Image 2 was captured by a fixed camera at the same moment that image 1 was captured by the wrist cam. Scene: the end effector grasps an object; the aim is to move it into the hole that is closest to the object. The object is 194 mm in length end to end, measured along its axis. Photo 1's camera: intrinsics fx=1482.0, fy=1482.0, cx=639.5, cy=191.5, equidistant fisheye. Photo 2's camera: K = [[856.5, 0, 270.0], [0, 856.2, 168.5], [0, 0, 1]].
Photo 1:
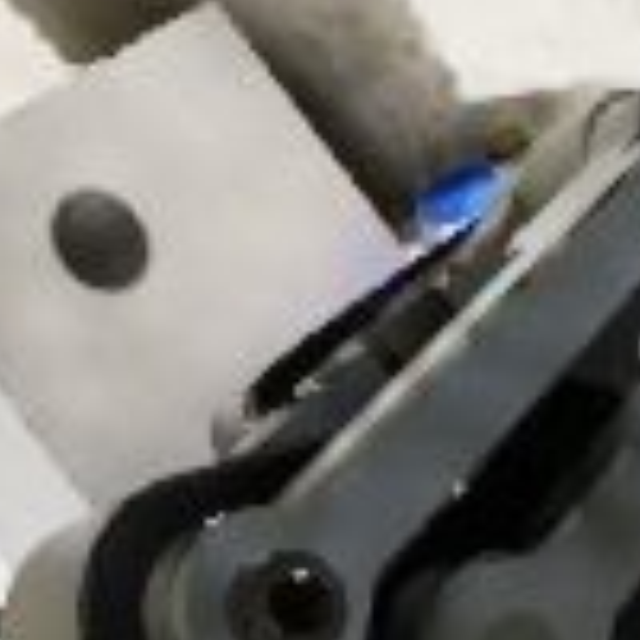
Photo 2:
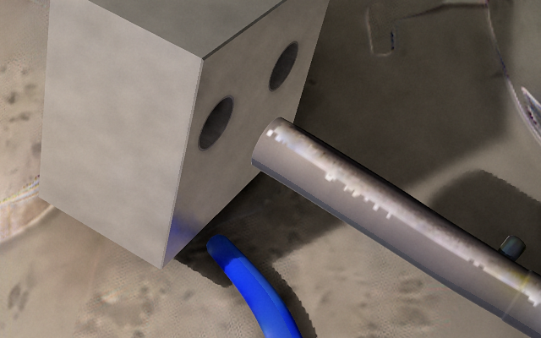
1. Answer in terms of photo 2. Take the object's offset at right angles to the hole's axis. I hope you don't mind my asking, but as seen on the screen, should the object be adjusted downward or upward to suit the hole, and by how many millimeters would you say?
Downward, 2.5 mm

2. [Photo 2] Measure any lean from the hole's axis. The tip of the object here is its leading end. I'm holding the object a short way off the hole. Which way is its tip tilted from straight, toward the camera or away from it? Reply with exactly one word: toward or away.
toward

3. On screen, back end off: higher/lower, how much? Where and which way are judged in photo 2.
Lower, 3.0°

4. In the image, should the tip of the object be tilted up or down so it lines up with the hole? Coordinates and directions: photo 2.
down

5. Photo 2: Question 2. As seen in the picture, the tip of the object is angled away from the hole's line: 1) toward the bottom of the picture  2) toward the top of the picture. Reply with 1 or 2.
2
